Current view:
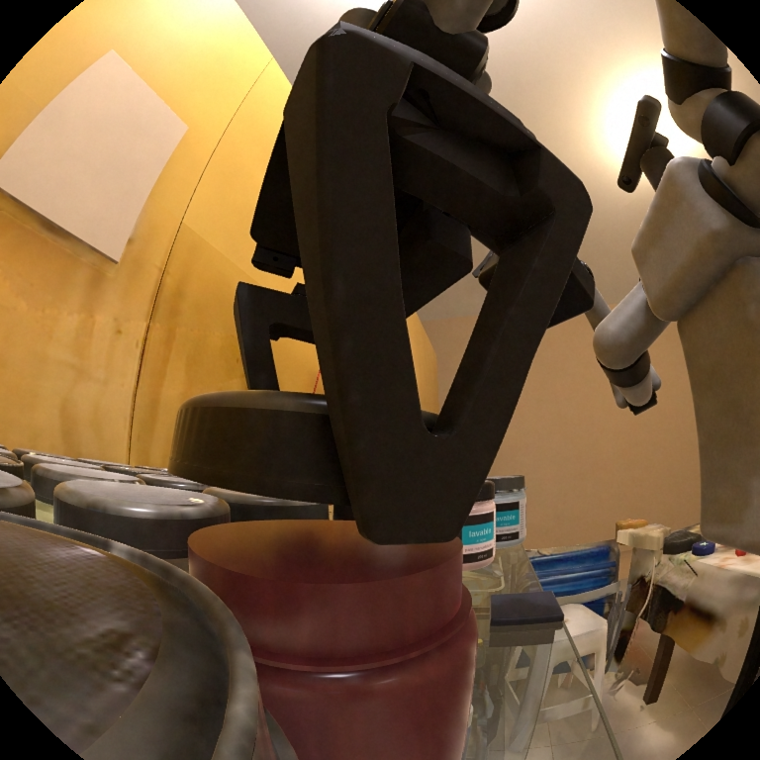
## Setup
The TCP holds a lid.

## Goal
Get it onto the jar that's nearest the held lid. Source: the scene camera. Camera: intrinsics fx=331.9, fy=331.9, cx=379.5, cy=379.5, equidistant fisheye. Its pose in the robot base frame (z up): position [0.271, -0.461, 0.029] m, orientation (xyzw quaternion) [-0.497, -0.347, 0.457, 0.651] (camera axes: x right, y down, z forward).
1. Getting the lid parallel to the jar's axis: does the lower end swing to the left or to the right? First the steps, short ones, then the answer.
Lower end at (322, 490)
10 mm back along its center line: (326, 447)
If it were straight, that would be at (322, 447)
The difference has a component of 3.1 px to the right
At about 4.3 px/mm, that's 3.1 / 4.3 = 0.7 mm
Its upper end leans asin(0.7 / 10) = 4° that way, so its lower end points to the left
Answer: Right
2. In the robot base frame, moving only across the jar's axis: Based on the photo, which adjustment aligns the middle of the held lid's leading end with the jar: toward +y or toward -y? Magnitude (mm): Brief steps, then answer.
Move to the right ≈ 0.6 mm, along [0.18, 0.98, 0.00]
Move further from the camera ≈ -0.8 mm, along [-0.98, 0.18, 0.00]
y: 0.6 × 0.98 + -0.8 × 0.18 = 0.4 mm
Answer: 0.4 mm +y
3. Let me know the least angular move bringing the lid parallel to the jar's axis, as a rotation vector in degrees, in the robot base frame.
[4, 0, 0]
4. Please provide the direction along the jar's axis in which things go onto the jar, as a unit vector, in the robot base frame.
[0.00, 0.00, -1.00]
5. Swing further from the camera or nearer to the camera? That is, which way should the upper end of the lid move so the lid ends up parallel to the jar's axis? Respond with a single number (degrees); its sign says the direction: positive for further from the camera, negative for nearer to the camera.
-1
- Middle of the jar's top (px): (325, 539)
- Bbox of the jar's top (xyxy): [186, 519, 462, 584]
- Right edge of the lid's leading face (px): (464, 497)
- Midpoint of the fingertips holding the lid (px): (328, 514)
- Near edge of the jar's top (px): (327, 585)
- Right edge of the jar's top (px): (454, 533)
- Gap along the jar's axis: 11.6 mm
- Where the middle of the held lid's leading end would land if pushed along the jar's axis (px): (322, 539)
